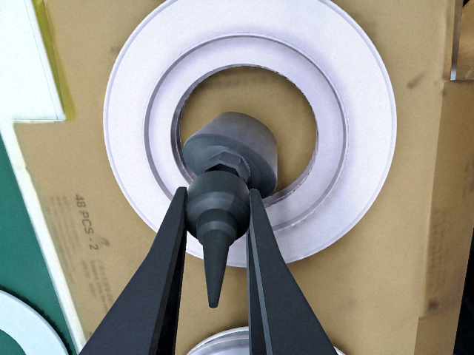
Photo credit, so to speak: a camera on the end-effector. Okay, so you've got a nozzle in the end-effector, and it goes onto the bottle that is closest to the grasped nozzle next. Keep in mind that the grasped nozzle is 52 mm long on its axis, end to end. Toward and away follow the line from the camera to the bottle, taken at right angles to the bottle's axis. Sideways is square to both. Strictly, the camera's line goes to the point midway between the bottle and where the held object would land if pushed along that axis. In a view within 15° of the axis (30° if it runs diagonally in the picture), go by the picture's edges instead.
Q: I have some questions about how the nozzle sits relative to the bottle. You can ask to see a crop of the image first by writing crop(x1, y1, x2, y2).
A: crop(110, 130, 310, 330)
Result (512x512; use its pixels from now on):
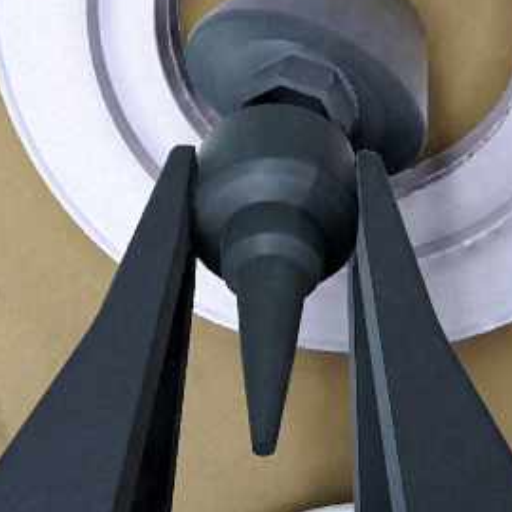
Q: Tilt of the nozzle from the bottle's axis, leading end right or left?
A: Left
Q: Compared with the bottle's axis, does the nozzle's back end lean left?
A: No
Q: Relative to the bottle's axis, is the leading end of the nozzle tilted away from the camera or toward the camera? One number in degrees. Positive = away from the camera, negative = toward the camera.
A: -9
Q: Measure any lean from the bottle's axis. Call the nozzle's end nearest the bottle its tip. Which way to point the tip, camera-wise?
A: Away from the camera.
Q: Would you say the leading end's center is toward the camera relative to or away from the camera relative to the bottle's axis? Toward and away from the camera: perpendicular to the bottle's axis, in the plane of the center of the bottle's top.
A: Away
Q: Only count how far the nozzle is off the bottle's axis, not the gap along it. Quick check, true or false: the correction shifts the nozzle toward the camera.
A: True
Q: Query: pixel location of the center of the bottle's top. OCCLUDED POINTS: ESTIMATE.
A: (285, 137)
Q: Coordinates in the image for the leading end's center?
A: (276, 170)
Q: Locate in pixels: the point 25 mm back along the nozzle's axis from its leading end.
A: (271, 277)
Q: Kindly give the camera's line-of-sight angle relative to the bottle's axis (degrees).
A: 23°
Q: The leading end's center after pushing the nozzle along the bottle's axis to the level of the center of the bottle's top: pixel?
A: (280, 161)
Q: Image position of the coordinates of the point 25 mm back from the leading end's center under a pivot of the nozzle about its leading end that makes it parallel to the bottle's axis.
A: (243, 242)
